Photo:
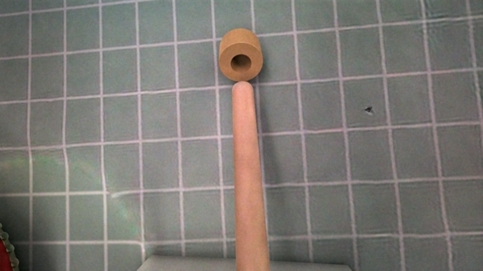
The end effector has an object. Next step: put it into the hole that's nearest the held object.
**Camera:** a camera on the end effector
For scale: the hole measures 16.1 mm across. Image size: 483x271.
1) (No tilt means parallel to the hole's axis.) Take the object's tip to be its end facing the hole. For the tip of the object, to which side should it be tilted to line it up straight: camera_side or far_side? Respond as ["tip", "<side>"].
["tip", "far_side"]

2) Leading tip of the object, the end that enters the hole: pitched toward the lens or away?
Toward the lens

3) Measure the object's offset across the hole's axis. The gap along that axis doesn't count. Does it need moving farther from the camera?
No.
